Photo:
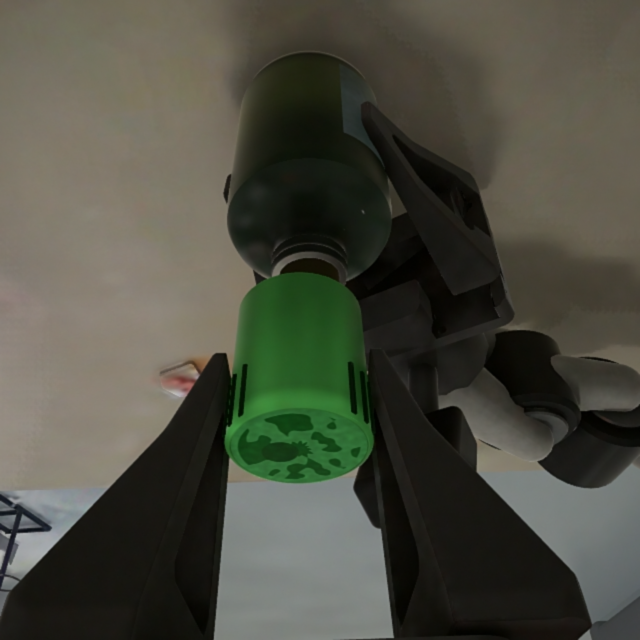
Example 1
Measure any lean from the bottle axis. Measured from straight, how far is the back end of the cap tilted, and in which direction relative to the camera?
5°, toward the camera

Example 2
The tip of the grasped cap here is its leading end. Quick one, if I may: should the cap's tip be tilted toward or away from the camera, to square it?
Toward

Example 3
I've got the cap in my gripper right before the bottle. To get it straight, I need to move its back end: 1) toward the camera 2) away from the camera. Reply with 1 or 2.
2

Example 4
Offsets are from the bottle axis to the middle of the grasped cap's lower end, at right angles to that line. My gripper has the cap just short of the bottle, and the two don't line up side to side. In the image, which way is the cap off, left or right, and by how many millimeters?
Left, 2.9 mm

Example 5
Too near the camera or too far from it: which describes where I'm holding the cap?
Too near the camera.

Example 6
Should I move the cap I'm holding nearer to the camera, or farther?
I should move it farther.

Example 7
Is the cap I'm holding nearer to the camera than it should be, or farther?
It's nearer than it should be.
